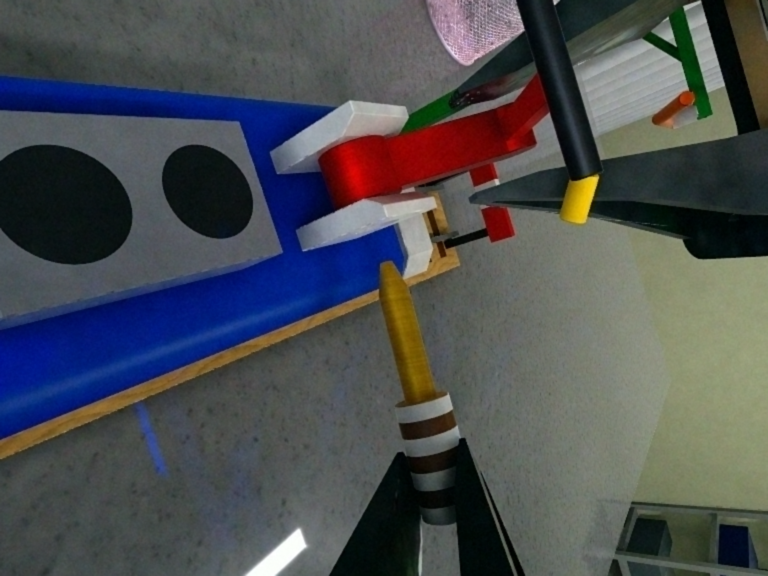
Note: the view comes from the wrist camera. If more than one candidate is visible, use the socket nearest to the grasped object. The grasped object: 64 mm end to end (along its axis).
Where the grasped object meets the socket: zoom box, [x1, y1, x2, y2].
[250, 180, 470, 400]
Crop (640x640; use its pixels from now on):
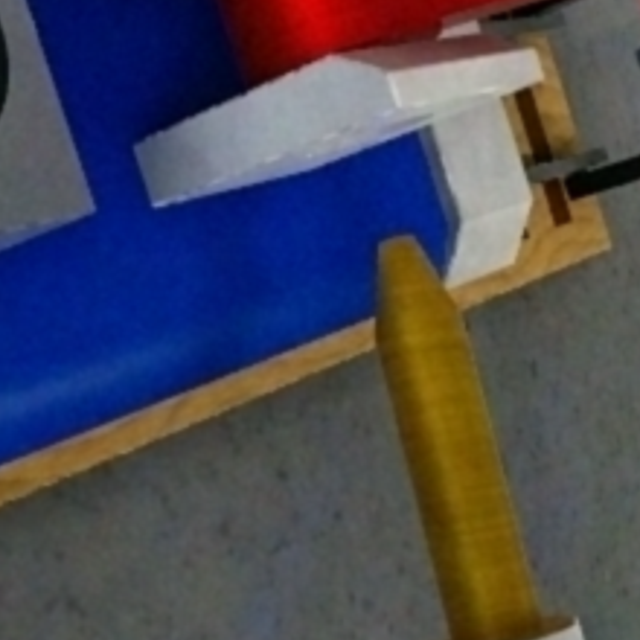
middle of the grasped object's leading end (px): [396, 240]
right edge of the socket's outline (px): [426, 116]
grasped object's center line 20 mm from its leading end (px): [452, 460]
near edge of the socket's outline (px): [369, 130]
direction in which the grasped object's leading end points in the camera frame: [-0.25, -0.96, 0.12]
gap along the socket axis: 0.0095 m
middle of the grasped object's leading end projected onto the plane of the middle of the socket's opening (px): [364, 136]
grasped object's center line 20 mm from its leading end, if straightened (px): [460, 453]

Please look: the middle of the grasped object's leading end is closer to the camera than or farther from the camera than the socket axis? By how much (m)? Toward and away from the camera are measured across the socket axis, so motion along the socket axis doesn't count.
Unclear from this view: probably between 0.0070 m closer and 0.0100 m farther. I'd look again from closer, or from another side.

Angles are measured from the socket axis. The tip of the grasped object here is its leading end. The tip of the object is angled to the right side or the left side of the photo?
It is angled to the right side.

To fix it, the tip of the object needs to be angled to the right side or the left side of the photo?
It needs to be angled to the left side.

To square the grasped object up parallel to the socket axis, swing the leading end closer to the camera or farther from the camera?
closer

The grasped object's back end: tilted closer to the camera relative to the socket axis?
yes
